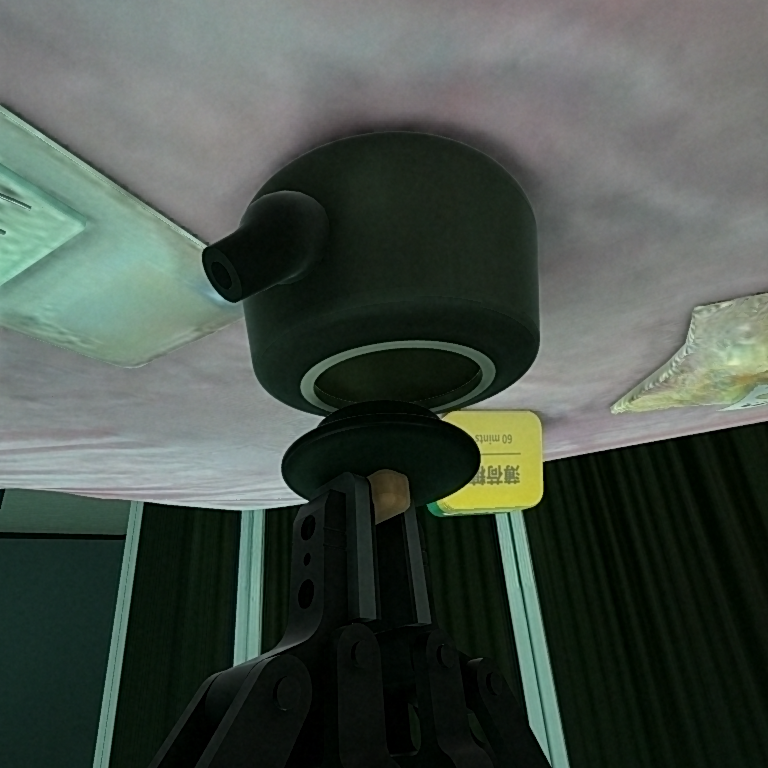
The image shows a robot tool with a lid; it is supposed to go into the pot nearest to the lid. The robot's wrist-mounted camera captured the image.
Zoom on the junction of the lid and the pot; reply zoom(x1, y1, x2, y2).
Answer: zoom(160, 270, 530, 640)
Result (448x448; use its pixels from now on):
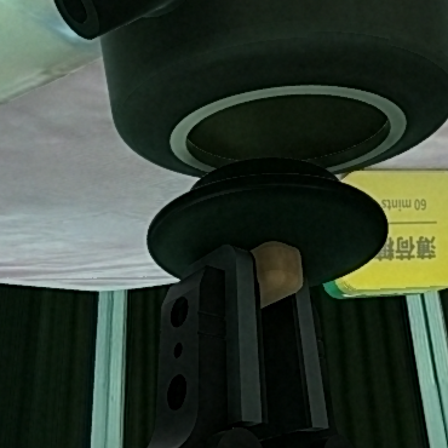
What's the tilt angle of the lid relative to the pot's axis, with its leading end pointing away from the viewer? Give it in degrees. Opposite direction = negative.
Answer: 15
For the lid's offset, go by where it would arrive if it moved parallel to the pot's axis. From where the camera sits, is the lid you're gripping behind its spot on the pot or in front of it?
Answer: Behind
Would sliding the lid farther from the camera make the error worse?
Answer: Yes
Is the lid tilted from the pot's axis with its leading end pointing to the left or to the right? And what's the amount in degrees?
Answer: 0 deg
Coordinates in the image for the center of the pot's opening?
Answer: (288,141)
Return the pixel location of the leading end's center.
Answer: (266,202)
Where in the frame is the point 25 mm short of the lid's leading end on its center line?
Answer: (271,293)
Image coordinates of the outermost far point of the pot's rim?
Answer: (288,174)
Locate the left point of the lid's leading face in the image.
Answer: (187,208)
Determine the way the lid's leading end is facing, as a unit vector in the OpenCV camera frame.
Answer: [-0.06, -0.79, 0.61]
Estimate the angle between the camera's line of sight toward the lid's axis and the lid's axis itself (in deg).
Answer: 60 deg
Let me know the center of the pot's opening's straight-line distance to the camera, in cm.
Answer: 13.4 cm
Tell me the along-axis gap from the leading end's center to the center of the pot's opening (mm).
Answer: 11.0 mm
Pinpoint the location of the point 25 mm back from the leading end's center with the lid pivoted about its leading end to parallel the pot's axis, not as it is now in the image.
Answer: (273,299)
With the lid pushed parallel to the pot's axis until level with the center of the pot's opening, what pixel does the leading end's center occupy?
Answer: (263,163)
